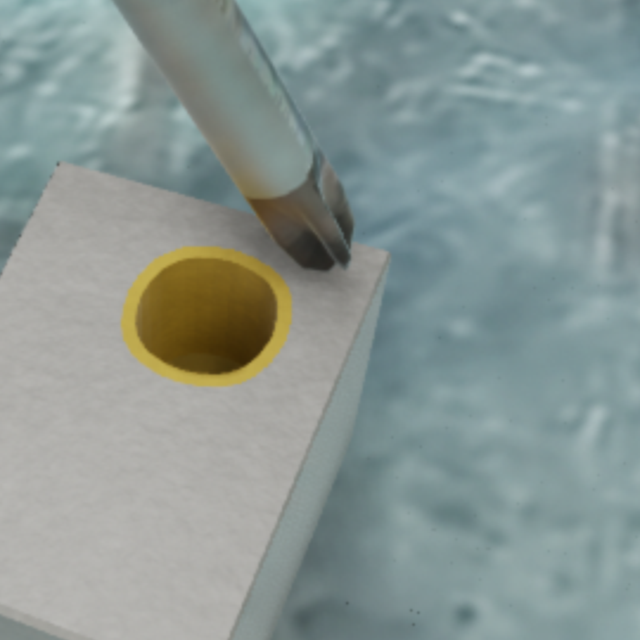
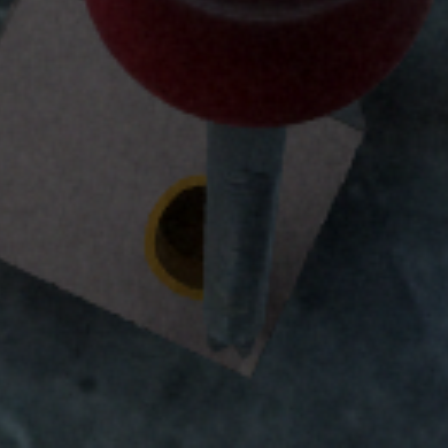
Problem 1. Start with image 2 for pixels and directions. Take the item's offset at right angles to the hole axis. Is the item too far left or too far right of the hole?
right
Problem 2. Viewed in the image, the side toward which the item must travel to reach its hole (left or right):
Left
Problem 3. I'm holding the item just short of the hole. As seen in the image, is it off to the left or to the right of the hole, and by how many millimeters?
To the right, 2.6 mm
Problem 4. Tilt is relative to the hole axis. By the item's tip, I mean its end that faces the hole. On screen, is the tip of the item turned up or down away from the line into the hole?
down
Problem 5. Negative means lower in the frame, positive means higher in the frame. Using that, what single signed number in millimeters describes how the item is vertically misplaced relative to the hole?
-9.7 mm
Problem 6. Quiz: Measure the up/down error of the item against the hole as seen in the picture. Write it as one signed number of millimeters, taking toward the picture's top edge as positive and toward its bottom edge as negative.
-9.7 mm
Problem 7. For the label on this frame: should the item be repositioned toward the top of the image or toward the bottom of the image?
Top
